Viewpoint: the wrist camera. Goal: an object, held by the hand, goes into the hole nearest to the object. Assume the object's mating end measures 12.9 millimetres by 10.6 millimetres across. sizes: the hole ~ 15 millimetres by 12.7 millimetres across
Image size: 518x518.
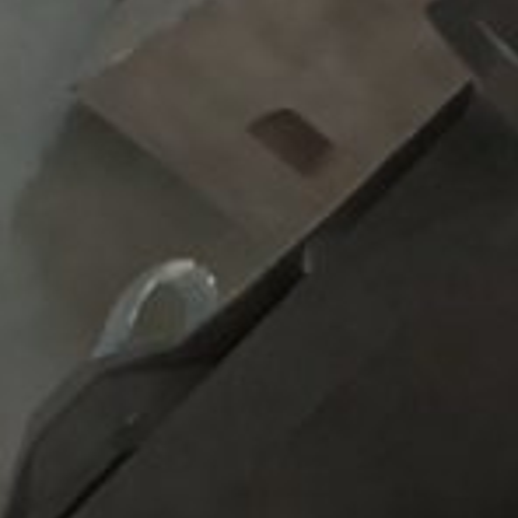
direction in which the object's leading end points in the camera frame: [0.43, -0.75, 0.50]
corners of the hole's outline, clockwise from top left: x=240, y=126, x=285, y=104, x=358, y=163, x=310, y=182
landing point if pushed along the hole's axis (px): x=257, y=135
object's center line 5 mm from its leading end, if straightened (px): x=175, y=297
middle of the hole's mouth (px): x=298, y=144

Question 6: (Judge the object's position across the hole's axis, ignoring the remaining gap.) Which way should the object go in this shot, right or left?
It should go right.
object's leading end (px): x=189, y=269

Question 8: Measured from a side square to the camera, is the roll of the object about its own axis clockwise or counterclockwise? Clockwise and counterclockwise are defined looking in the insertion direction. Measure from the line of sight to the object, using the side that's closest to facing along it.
clockwise

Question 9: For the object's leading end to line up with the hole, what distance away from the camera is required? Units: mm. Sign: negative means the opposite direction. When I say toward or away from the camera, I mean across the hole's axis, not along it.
-3

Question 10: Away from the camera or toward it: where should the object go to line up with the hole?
Toward it

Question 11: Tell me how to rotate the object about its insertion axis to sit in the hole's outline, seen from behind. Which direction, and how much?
Clockwise, 9 degrees

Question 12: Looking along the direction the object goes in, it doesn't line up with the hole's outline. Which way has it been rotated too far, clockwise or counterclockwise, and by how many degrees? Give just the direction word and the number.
counterclockwise 9
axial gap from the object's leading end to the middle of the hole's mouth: 25 mm
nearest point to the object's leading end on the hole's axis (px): x=232, y=280
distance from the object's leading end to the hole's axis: 7 mm
